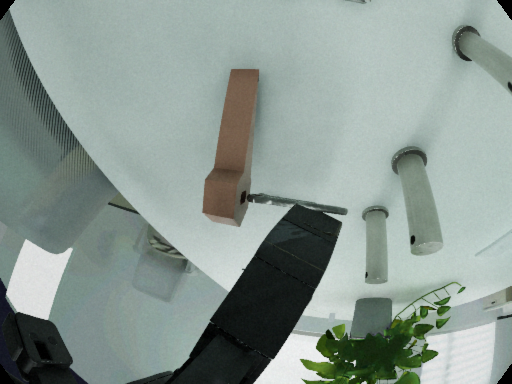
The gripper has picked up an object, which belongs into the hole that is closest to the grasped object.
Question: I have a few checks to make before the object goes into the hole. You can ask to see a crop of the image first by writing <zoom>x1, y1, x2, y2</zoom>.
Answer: <zoom>200, 150, 300, 250</zoom>
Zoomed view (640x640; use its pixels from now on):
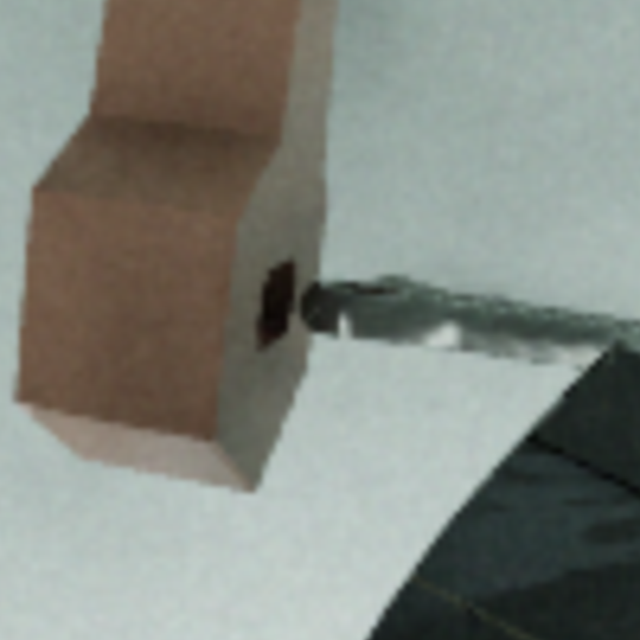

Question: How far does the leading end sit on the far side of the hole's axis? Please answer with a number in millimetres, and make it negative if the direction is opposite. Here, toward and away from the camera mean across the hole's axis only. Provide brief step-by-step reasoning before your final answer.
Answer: Leading end at (300, 302), hole at (277, 303)
Gap along the axis ≈ 1.1 mm
Pushed straight in, it lands at (287, 300)
Its miss has a component of 9.5 px away from the camera
Scale that way ≈ 2.94 px/mm
Offset = 9.5 / 2.94 = 3.2 mm
=> 3.2

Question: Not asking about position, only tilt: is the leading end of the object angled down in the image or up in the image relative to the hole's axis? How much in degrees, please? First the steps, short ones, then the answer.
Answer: Leading end at (300, 302)
20 mm back along its center line: (540, 338)
If it were straight, that would be at (539, 340)
The difference has a component of 2.0 px up in the image
At about 12.4 px/mm, that's 2.0 / 12.4 = 0.2 mm
Its rear end leans asin(0.2 / 20) = 1° that way, so its leading end points down in the image
=> down, 1°

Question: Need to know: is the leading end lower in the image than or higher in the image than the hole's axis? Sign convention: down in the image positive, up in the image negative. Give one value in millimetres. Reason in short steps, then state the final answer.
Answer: Leading end at (300, 302), hole at (277, 303)
Gap along the axis ≈ 1.1 mm
Pushed straight in, it lands at (287, 300)
Its miss has a component of 4.6 px up in the image
Scale that way ≈ 12.21 px/mm
Offset = 4.6 / 12.21 = 0.4 mm
=> -0.4

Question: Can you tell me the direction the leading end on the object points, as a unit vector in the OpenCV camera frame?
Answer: [-0.97, -0.14, 0.18]

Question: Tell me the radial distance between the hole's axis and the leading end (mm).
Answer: 3.3 mm
